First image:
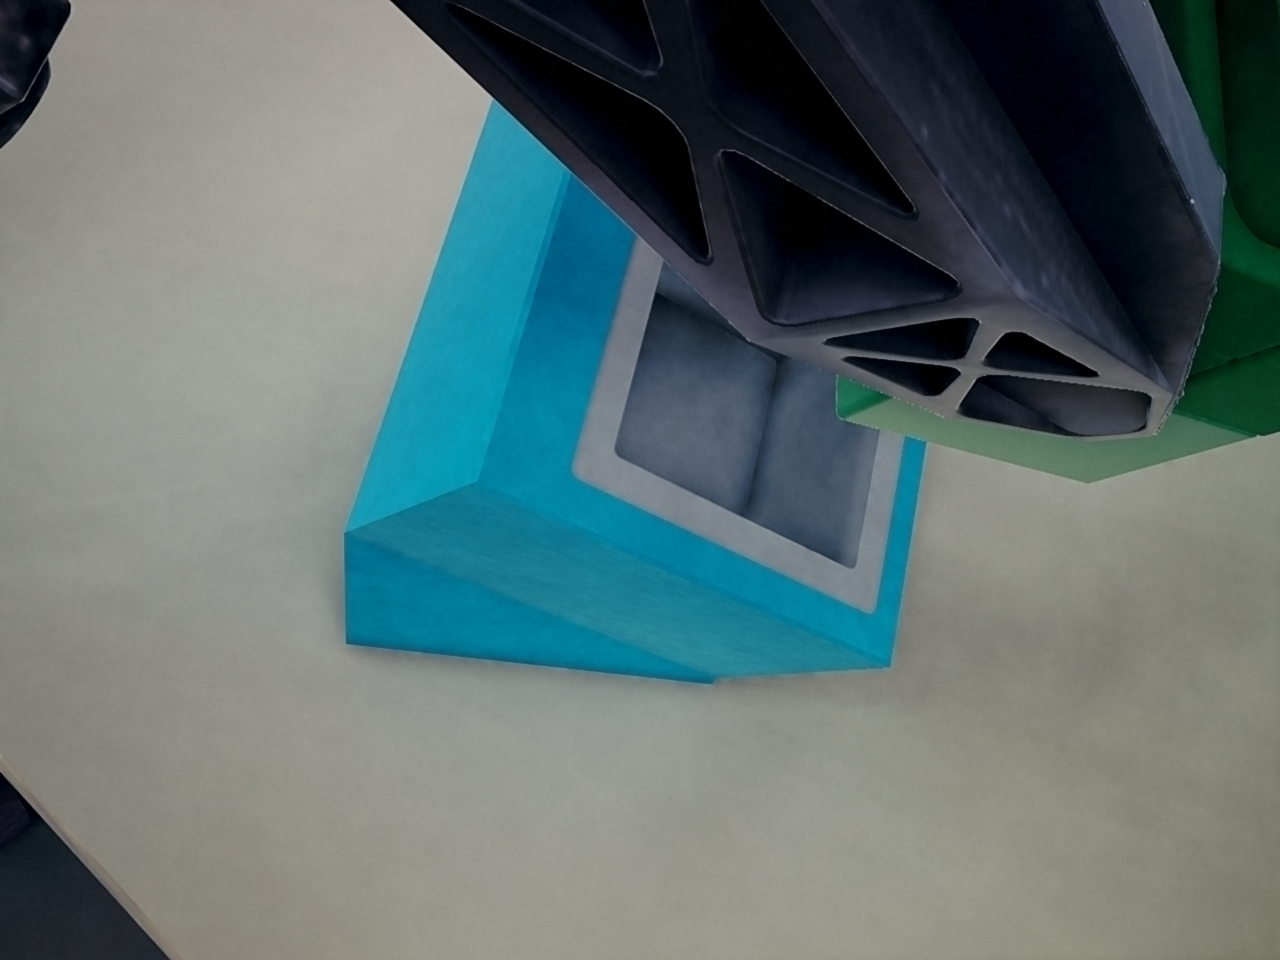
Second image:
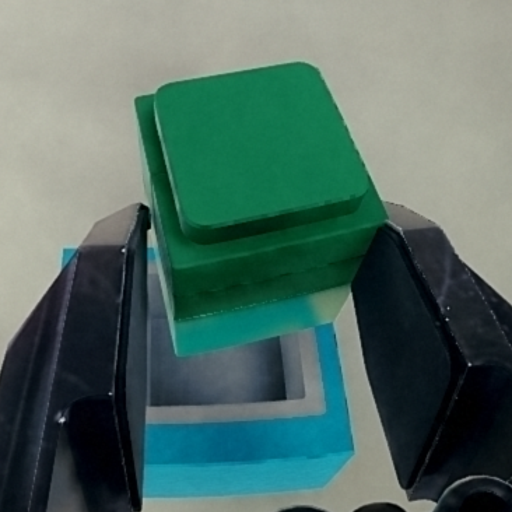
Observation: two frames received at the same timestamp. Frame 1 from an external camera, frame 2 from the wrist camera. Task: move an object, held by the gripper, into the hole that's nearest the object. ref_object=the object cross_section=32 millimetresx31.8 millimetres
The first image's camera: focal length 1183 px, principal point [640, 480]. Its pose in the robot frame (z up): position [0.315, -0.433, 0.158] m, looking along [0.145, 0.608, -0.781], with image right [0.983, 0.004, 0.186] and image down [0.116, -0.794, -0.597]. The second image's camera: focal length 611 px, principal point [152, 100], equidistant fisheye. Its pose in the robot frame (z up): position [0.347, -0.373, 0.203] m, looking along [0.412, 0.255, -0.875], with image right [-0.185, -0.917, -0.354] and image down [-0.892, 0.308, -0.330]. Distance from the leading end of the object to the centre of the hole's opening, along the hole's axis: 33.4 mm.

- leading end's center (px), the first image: [969, 302]
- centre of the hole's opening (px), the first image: [771, 376]
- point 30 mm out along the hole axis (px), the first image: [959, 305]
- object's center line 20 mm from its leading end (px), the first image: [1133, 219]
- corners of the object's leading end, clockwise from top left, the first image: [843, 111], [1081, 205], [1091, 486], [834, 418]
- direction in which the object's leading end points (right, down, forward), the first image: [-0.45, 0.22, 0.86]
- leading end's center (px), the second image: [238, 268]
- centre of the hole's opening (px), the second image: [221, 334]
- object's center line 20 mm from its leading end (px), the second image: [246, 218]
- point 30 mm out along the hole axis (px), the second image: [228, 269]
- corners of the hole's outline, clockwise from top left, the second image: [145, 273], [287, 267], [306, 398], [144, 406]
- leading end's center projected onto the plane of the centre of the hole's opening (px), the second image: [229, 341]
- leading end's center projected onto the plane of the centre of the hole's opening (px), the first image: [756, 382]
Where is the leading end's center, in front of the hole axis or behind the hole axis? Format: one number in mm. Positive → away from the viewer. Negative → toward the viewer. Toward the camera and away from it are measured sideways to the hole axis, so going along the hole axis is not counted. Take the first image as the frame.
-3
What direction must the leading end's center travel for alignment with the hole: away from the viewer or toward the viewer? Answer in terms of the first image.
away
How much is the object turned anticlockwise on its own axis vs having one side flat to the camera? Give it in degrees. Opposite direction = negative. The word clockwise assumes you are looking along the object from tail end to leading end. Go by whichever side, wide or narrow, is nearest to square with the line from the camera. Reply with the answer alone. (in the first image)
-35
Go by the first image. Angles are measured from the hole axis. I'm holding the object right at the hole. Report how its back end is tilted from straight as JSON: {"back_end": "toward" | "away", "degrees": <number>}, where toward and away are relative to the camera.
{"back_end": "toward", "degrees": 5}
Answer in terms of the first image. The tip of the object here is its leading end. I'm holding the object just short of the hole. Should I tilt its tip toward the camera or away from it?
Toward the camera.
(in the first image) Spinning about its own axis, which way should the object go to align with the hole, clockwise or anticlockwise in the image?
It should go clockwise.
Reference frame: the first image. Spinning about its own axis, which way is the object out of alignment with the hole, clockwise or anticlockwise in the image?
It's out anticlockwise.
